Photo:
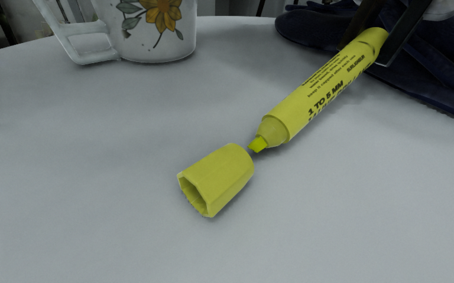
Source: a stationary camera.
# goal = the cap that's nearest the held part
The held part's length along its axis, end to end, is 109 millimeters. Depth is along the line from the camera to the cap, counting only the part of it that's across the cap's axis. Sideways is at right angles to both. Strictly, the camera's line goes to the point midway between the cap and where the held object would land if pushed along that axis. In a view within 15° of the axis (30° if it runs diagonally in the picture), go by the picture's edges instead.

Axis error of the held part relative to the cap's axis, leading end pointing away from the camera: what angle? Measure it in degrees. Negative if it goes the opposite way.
14
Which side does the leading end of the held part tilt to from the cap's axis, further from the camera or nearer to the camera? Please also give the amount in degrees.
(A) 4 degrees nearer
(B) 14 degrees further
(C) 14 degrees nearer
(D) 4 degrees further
B
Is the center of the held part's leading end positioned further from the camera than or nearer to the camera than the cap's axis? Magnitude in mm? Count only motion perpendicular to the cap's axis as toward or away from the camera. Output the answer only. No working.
0.5 mm nearer
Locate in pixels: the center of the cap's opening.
[238, 160]
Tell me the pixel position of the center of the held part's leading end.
[249, 150]
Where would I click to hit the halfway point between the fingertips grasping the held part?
[362, 57]
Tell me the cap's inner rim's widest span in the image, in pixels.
37
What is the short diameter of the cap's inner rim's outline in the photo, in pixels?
20
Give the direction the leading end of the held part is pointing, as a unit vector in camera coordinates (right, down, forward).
[-0.73, 0.60, -0.33]
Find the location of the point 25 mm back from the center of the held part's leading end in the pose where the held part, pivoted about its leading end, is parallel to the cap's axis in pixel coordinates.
[281, 125]
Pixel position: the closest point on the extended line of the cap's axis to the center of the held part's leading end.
[250, 151]
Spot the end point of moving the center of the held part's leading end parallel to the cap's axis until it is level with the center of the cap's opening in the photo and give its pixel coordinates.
[238, 158]
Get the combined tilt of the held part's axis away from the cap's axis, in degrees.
15
